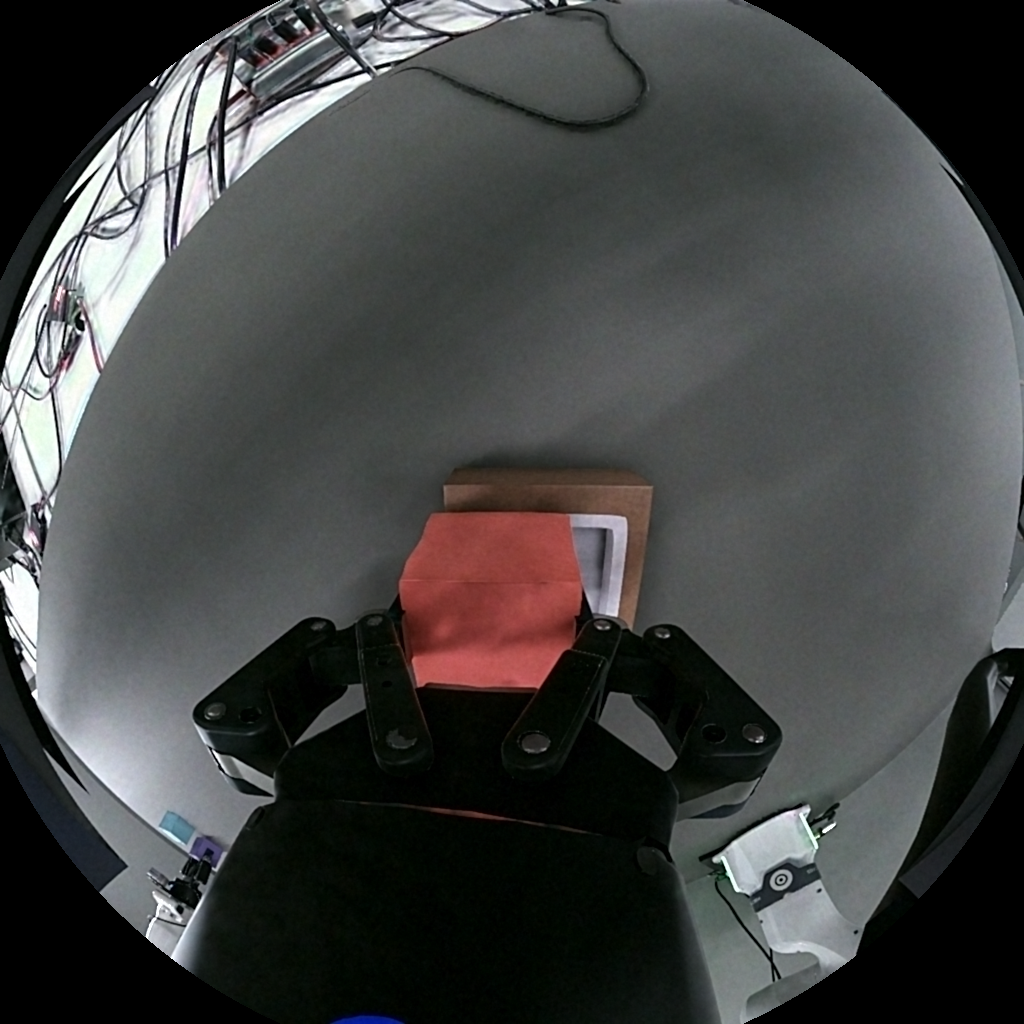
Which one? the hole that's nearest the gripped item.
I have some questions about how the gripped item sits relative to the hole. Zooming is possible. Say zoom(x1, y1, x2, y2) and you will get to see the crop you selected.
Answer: zoom(280, 360, 670, 750)
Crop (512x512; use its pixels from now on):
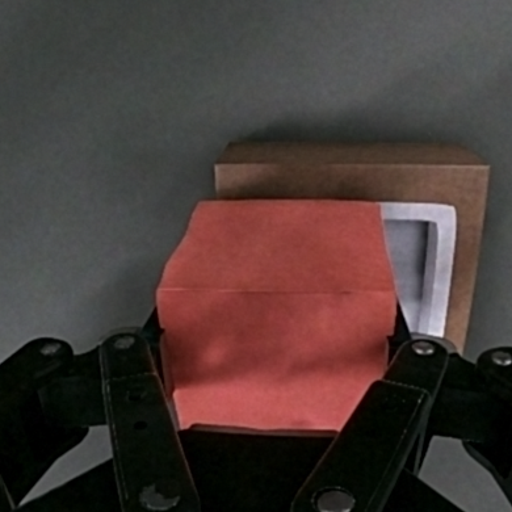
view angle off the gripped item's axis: 29.9°
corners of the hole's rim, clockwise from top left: [260, 218], [441, 218], [424, 356], [266, 358]
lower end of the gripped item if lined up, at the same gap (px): [350, 301]
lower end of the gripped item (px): [291, 276]
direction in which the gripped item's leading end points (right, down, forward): [0.01, -0.36, 0.93]
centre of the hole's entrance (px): [349, 294]
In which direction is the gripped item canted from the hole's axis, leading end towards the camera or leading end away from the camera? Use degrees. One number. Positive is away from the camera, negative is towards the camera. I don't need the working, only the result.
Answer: -2.4
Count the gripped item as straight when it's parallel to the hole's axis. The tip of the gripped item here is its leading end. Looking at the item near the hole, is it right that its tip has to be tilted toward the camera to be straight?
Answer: No
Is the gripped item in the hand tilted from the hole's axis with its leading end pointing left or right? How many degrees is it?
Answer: 1.0° right
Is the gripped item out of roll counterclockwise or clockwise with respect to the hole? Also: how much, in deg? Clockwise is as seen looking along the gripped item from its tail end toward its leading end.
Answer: 0.0°
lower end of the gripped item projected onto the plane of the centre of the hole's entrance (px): [291, 269]
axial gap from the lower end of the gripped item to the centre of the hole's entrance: 5.8 mm
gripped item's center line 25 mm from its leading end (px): [288, 315]
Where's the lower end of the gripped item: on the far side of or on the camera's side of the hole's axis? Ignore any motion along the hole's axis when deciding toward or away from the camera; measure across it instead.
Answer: camera's side
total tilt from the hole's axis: 2.6°
